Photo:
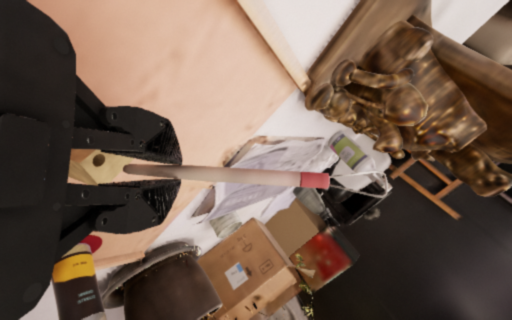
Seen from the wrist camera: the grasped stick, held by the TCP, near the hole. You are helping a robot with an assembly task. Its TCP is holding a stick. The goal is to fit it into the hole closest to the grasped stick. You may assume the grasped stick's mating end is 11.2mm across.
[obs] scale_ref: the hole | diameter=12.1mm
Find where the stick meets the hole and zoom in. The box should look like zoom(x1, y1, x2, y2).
zoom(80, 100, 190, 210)
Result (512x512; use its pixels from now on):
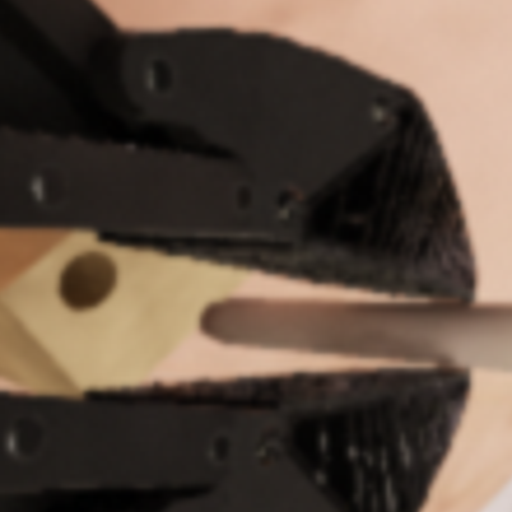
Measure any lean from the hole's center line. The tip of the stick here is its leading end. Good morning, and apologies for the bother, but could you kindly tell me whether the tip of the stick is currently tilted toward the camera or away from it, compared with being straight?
Toward
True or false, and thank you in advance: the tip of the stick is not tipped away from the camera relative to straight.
True
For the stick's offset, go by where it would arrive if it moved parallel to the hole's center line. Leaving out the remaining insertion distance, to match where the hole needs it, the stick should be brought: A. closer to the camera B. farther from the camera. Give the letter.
B
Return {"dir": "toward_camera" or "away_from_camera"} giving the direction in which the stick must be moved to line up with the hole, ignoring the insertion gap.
{"dir": "away_from_camera"}
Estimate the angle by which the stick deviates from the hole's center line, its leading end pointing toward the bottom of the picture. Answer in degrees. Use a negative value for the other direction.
15
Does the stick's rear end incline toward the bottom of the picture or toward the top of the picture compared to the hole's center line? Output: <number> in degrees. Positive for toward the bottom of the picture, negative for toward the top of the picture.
-15
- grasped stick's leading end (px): (210, 320)
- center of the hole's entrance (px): (88, 281)
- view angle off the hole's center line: 43°
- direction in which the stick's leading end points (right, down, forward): [-1.00, -0.05, 0.07]
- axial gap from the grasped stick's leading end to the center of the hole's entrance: 32 mm
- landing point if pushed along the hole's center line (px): (78, 274)
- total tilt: 16°
